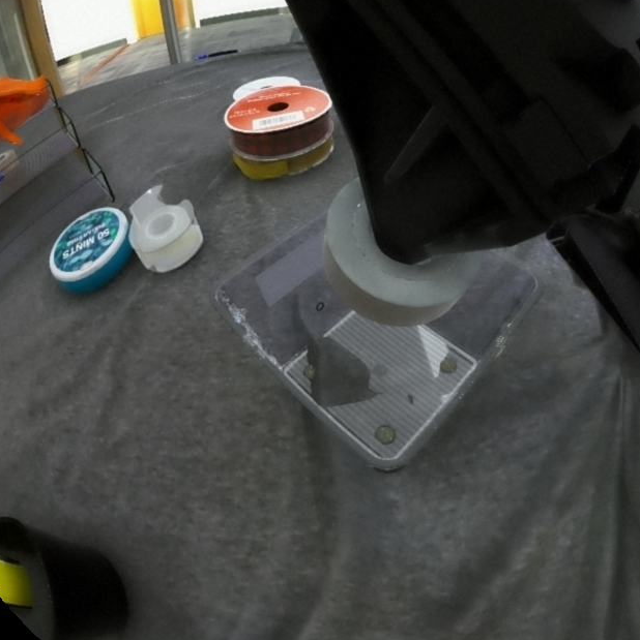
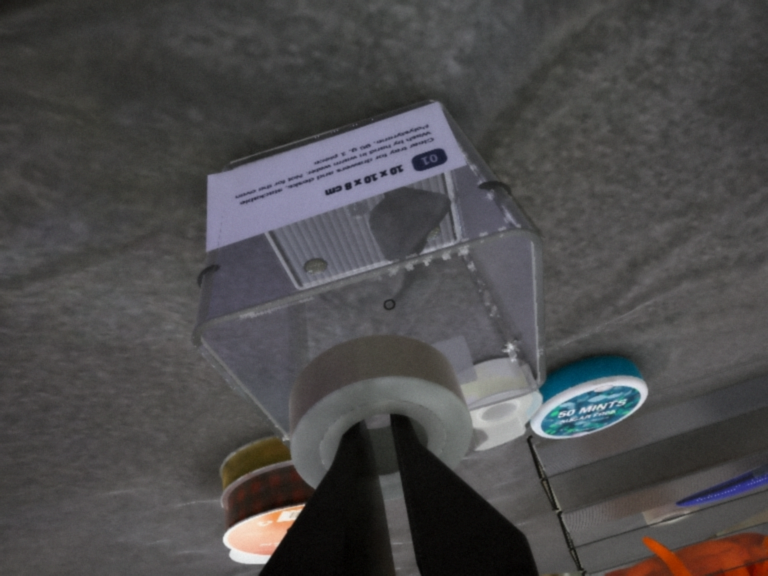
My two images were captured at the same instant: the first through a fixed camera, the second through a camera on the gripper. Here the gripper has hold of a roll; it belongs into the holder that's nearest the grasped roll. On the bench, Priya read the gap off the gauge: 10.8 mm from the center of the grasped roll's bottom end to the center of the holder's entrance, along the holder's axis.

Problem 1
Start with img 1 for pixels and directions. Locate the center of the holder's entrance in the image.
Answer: [377, 287]
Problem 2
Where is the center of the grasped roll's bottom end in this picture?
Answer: [396, 257]
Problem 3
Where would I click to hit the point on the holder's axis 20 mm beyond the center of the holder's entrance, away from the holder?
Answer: [376, 251]
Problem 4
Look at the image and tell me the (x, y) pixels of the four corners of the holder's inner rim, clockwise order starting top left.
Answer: [208, 290], [372, 180], [544, 277], [390, 470]
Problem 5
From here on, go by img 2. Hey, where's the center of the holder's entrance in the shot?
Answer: [395, 365]
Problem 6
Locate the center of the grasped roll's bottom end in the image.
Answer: [375, 399]
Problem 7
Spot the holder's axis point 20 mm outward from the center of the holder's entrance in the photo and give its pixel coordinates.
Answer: [409, 420]
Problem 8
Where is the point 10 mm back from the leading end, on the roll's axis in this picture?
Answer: [379, 423]
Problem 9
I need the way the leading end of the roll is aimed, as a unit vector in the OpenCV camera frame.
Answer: [-0.14, -0.58, 0.80]
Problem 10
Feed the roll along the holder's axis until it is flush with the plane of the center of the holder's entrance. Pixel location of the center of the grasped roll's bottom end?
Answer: [368, 370]
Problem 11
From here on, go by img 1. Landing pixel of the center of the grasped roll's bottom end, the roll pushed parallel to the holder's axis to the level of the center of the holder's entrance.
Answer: [395, 276]
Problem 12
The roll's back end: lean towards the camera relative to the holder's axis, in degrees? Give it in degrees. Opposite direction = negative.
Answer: 12
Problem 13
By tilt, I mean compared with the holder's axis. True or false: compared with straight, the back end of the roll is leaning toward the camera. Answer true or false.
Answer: true
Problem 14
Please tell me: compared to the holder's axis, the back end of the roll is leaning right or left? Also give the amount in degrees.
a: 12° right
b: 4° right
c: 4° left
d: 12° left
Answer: a
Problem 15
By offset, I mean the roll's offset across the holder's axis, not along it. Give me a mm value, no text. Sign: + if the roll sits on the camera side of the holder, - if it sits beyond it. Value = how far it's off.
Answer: -5.3
